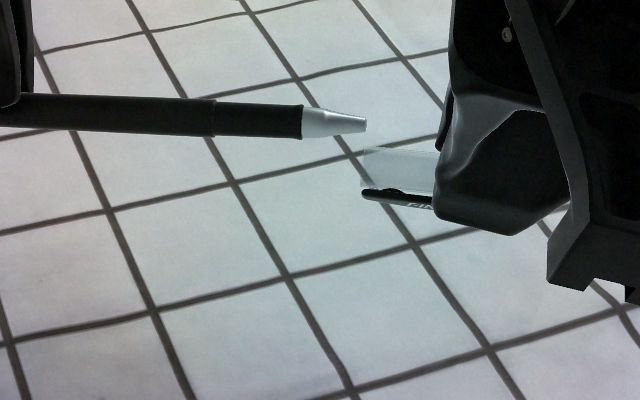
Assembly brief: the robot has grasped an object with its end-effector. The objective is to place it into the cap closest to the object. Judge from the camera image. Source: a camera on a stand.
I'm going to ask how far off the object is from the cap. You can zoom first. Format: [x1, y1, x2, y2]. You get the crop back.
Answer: [200, 30, 410, 240]
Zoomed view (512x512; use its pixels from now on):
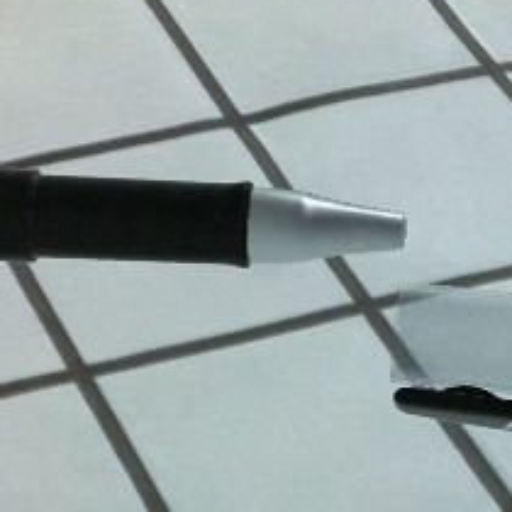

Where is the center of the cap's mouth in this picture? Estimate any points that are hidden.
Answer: (395, 332)

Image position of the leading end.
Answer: (405, 231)

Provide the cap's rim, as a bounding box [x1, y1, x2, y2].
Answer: [390, 285, 401, 379]

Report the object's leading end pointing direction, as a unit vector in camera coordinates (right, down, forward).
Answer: [1.00, 0.05, -0.08]

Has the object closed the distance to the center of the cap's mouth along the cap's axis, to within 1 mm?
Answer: yes

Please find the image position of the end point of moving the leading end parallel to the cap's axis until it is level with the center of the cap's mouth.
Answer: (410, 231)

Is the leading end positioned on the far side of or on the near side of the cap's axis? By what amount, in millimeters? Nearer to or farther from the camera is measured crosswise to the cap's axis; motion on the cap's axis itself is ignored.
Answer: Can't tell exactly from this view: somewhere between 3.0 mm to the near side and 15.0 mm to the far side. A closer look or another angle would help.

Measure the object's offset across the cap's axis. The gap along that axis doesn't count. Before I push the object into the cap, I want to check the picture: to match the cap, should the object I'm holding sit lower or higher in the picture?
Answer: lower

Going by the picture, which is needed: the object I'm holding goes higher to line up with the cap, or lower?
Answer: lower
